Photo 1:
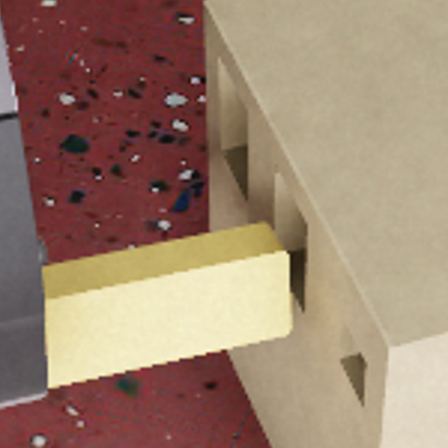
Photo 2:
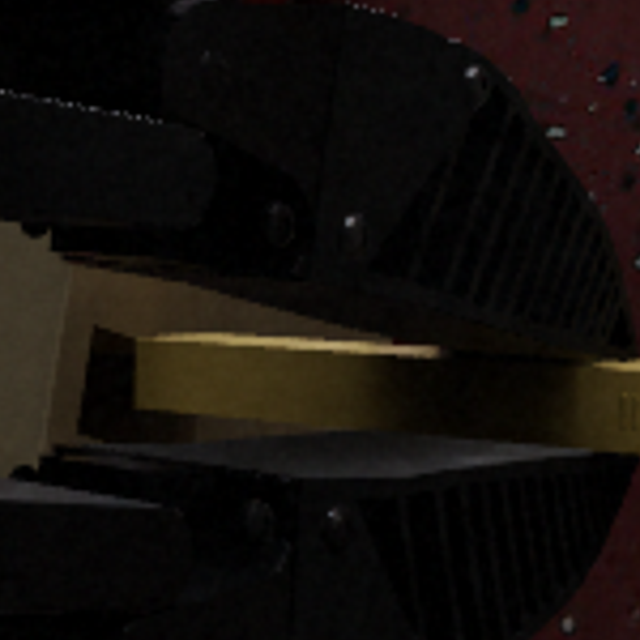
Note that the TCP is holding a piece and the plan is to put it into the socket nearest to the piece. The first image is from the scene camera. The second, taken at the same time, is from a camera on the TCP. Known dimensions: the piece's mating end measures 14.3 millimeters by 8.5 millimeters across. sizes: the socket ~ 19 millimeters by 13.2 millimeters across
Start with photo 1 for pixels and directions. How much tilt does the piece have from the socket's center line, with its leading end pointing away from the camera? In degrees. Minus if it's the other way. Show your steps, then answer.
If it were straight, the piece would be seen about 76° from end-on
It's seen about 75° from end-on
Its tail end leans 76 - 75 = 1° nearer to the camera, so its leading end points further from the camera
So: 1
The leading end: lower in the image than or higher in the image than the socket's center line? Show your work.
Leading end at [280, 277], socket at [290, 240]
Gap along the axis ≈ 2.8 mm
Pushed straight in, it lands at [298, 273]
Its miss has a component of 33.7 px toward the bottom of the picture
Scale that way ≈ 6.94 px/mm
Offset = 33.7 / 6.94 = 4.9 mm
So: lower
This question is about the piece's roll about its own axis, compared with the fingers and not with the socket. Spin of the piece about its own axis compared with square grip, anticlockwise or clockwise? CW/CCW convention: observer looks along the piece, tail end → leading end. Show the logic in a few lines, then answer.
Across its leading end, its midline runs from [278, 235] to [281, 318]
Square in the fingers, that would run from [280, 238] to [280, 315]
So it's rolled about 6° anticlockwise
So: anticlockwise
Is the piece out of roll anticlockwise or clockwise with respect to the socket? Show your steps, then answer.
Across its leading end, its midline runs from [278, 235] to [281, 318]
Matched to the socket, that would run from [282, 242] to [278, 311]
So it's rolled about 14° anticlockwise
So: anticlockwise
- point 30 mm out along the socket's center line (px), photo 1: [89, 291]
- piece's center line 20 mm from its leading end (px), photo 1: [146, 306]
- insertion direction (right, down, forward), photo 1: [0.92, -0.26, 0.28]
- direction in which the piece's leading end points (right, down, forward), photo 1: [0.93, -0.22, 0.30]
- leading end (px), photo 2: [170, 369]
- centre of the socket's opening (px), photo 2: [134, 394]
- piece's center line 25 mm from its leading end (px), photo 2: [319, 381]
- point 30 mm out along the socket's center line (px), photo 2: [320, 406]
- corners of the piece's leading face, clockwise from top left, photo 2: [131, 337], [208, 333], [207, 400], [131, 407]
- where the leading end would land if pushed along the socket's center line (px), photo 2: [154, 368]
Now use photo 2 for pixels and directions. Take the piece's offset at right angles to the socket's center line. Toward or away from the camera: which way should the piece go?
Toward the camera
